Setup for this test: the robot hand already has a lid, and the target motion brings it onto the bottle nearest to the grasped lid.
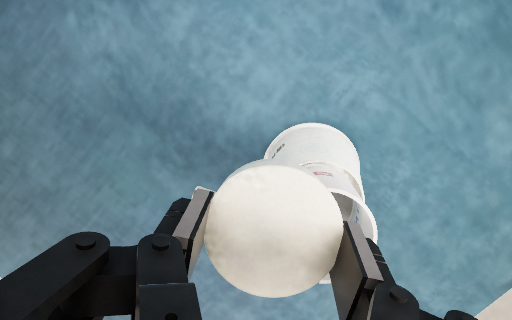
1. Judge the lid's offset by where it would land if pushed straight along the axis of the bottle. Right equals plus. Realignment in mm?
22 mm
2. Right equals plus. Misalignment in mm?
-22 mm
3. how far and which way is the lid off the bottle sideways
22 mm left
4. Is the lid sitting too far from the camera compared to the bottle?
No
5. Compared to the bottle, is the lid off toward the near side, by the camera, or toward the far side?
Toward the near side, 17 mm.
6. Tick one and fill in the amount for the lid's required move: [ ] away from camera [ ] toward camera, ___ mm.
Away from camera, 17 mm
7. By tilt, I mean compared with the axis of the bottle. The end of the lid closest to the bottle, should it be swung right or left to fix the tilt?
It should be swung right.
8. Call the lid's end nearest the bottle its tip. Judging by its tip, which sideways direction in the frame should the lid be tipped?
Right
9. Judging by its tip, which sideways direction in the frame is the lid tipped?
Left
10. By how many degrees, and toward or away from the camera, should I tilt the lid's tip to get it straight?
3 degrees, toward the camera.
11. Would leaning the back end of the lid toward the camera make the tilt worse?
Yes
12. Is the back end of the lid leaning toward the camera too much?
Yes
